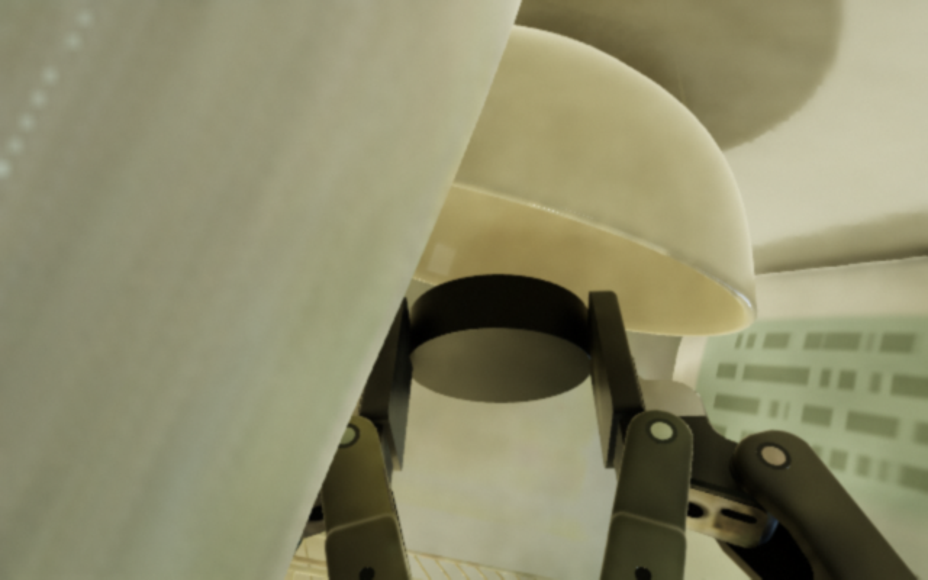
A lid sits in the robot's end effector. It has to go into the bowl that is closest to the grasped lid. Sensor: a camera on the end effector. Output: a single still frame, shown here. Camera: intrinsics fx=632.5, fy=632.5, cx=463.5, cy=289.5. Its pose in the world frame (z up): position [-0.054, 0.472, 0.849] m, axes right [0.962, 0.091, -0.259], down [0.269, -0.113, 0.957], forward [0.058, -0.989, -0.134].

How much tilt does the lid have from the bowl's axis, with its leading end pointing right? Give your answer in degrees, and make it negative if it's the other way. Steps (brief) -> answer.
Leading end at (498, 320)
10 mm back along its center line: (498, 354)
If it were straight, that would be at (489, 356)
The difference has a component of 7.9 px right
At about 3.72 px/mm, that's 7.9 / 3.72 = 2.1 mm
Its rear end leans asin(2.1 / 10) = 12° that way, so its leading end points left
So: -12

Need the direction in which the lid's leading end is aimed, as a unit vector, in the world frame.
[-0.17, -0.40, -0.90]

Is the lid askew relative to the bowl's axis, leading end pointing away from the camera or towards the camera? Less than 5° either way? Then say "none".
Away

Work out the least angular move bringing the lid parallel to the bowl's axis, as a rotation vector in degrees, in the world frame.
[24, -10, 0]

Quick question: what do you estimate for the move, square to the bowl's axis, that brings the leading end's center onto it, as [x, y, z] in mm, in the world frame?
[-7.3, -0.2, 0.0]

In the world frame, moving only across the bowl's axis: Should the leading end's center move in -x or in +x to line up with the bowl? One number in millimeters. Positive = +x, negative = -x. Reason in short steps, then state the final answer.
Move right ≈ -7.3 mm, along [0.99, 0.10, 0.00]
Move away from the camera ≈ -0.6 mm, along [0.10, -0.99, 0.00]
x: -7.3 × 0.99 + -0.6 × 0.1 = -7.3 mm
So: -7.3

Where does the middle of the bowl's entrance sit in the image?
(485, 265)

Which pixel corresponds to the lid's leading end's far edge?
(494, 358)

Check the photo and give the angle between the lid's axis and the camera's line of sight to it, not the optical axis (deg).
62°

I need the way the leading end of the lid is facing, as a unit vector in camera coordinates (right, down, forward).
[0.03, -0.86, 0.51]

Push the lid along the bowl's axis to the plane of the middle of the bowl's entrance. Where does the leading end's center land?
(511, 272)
